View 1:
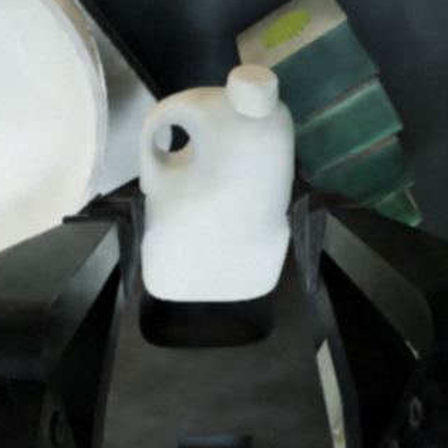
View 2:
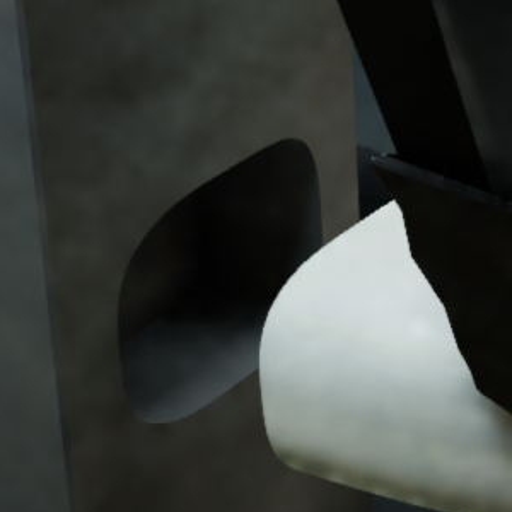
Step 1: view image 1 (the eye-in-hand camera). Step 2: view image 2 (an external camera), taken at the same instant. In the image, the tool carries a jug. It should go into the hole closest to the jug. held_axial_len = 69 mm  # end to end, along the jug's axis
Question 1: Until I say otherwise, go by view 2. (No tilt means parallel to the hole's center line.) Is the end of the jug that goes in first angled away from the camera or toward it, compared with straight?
away
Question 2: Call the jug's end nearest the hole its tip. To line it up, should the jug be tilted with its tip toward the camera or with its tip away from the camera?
Tilt it 2° with its tip toward the camera.
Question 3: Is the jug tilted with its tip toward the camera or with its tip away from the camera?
It's tilted 2° with its tip away from the camera.
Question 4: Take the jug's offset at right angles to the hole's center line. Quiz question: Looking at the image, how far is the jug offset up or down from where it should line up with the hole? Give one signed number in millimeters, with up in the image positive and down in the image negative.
-1.6 mm
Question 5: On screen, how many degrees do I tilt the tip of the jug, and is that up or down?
2°, up
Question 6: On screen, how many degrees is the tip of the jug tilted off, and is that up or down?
2°, down
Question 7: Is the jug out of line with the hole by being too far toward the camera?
No
